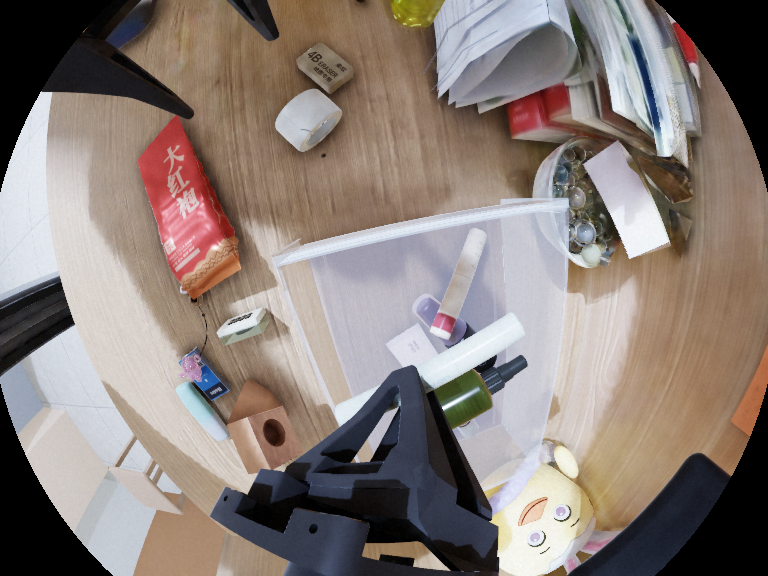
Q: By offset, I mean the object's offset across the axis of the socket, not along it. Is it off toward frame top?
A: No
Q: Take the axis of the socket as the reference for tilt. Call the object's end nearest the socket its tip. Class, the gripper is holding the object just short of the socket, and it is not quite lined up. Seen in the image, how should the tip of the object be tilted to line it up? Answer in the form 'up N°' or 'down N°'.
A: up 3°
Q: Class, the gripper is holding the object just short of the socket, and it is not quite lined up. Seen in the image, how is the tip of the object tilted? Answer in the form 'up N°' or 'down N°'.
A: down 3°
